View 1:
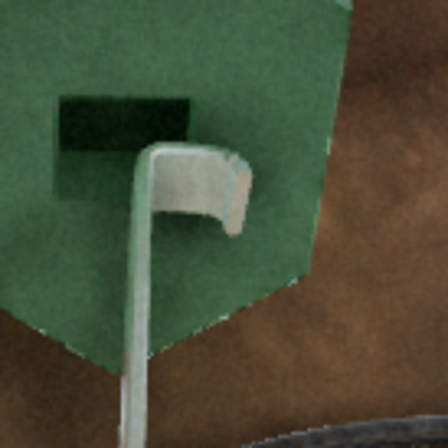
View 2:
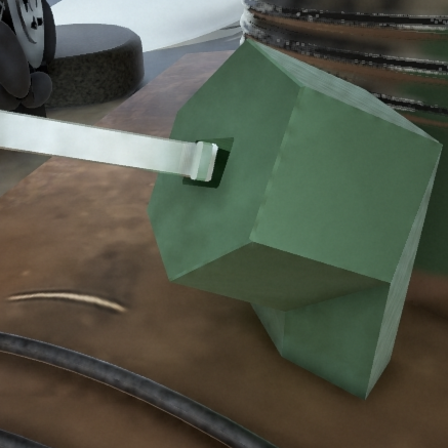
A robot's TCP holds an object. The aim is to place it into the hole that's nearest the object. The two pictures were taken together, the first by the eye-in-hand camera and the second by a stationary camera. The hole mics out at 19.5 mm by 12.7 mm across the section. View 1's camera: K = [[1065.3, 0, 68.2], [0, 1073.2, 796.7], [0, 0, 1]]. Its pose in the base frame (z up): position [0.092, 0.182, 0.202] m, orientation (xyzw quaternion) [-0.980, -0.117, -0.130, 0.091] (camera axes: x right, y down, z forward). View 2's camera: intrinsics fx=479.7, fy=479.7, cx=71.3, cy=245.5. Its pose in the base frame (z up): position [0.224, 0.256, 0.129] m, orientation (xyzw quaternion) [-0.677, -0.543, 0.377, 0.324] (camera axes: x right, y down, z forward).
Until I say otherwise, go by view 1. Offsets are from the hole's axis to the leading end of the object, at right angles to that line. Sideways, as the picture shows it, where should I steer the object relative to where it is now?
Further left
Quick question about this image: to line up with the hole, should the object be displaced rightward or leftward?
It should be displaced leftward.
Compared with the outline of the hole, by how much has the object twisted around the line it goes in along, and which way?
Clockwise, 3°.
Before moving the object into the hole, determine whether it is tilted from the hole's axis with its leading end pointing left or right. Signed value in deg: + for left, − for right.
-2
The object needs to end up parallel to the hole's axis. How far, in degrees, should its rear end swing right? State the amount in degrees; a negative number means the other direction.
2
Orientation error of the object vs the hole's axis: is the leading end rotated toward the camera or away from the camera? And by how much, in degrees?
9° toward
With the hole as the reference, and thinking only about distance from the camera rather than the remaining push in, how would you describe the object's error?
Further from the camera than the target
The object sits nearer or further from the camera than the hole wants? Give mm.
Further, 2.2 mm.
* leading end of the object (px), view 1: [189, 174]
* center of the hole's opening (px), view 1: [123, 150]
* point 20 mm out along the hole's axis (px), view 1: [121, 209]
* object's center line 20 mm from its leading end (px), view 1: [189, 261]
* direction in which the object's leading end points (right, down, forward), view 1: [0.06, -0.85, 0.53]
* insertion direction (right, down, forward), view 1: [0.04, -0.76, 0.65]
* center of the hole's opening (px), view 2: [206, 162]
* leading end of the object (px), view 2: [207, 162]
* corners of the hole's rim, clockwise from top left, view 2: [195, 139], [235, 137], [218, 188], [181, 184]
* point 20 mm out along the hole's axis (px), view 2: [137, 138]
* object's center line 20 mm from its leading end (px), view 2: [128, 149]
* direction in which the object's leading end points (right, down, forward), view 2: [0.96, 0.10, 0.24]
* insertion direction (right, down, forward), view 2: [0.93, 0.25, 0.28]
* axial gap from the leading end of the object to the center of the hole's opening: 4.6 mm
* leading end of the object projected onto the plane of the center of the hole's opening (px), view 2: [223, 168]
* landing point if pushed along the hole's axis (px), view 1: [188, 161]
